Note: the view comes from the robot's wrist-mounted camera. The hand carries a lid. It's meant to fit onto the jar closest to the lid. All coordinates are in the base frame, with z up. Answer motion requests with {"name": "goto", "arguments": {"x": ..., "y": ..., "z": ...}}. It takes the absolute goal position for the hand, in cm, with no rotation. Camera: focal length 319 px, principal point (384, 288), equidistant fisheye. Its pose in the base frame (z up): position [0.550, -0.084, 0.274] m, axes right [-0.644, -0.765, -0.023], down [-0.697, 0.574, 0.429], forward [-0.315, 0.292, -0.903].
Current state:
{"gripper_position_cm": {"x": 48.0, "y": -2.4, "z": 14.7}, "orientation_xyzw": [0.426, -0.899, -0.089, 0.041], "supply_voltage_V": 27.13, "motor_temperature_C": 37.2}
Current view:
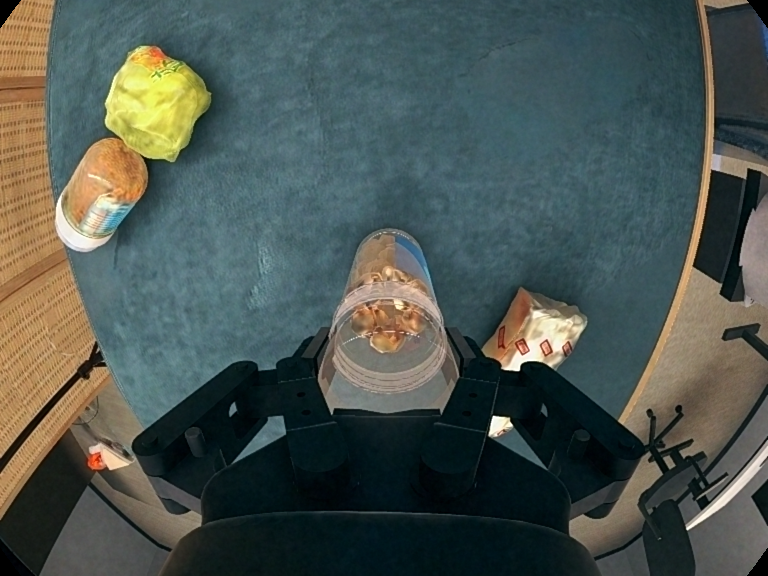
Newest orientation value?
[0.426, -0.899, -0.089, 0.041]
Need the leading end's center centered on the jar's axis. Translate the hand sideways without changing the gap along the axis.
{"name": "goto", "arguments": {"x": 48.1, "y": -2.4, "z": 14.7}}
